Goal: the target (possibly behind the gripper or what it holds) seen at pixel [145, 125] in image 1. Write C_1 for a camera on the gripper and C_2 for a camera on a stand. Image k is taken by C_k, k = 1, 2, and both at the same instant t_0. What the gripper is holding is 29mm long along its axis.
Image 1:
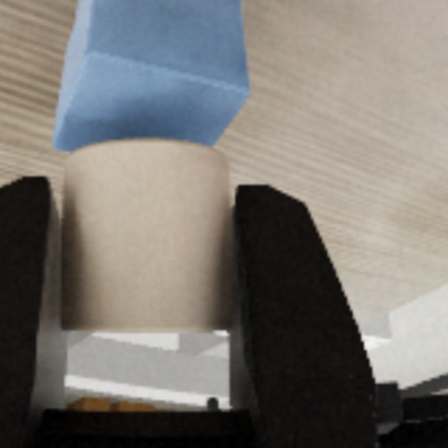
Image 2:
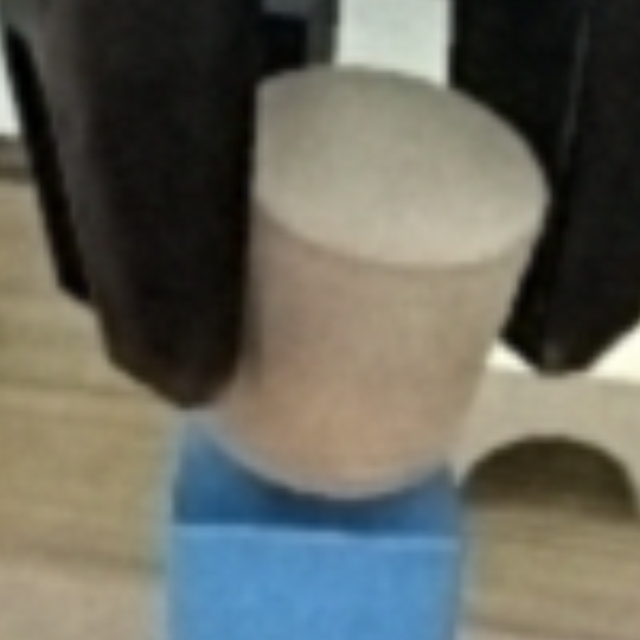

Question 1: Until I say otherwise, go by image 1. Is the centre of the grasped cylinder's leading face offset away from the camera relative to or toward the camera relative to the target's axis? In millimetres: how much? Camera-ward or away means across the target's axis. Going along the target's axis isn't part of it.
0.1 mm away
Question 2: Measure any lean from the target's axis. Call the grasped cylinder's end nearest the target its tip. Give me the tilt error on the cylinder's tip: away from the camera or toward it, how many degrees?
Toward the camera, 19°
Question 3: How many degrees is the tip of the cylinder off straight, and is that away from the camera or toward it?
19°, toward the camera
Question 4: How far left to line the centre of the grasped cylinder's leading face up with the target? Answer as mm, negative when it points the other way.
+0.3
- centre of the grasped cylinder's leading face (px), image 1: (146, 161)
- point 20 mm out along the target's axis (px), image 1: (144, 224)
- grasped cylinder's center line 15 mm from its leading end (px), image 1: (146, 246)
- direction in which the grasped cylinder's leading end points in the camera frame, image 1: [0.00, -0.96, 0.27]
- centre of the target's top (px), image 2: (317, 458)
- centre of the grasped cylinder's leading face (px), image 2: (326, 394)
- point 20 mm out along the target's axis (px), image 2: (333, 281)
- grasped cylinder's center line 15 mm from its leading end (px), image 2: (355, 282)
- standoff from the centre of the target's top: 7.6 mm
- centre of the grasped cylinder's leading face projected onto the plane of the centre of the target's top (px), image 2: (320, 458)
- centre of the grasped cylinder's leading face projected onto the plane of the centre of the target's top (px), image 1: (147, 126)
